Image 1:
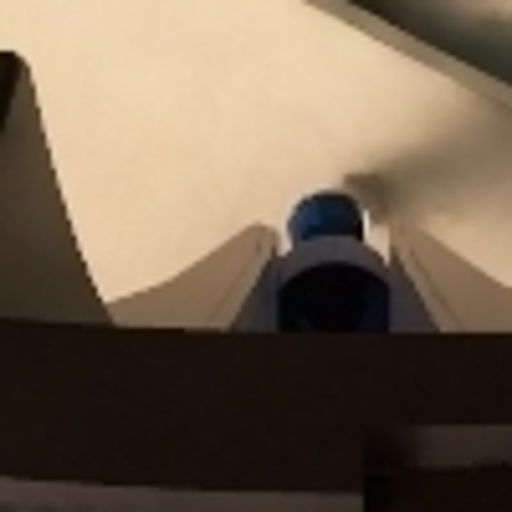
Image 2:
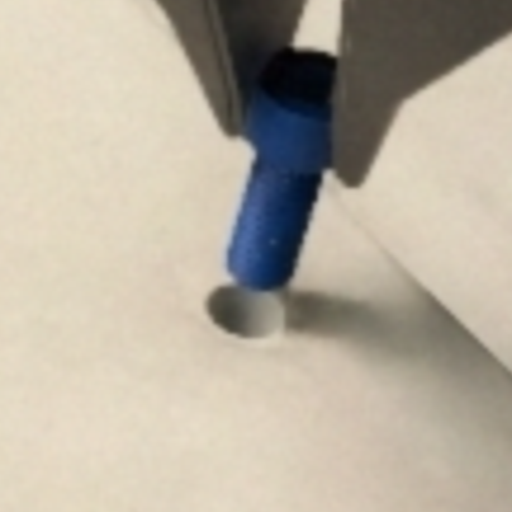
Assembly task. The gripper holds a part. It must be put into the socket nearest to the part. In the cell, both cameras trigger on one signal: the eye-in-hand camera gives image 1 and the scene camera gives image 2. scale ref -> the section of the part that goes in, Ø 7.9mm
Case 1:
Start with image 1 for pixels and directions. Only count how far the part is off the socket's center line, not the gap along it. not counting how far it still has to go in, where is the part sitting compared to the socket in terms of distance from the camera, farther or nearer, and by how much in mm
nearer, 2 mm
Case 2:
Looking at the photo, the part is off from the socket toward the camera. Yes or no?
Yes
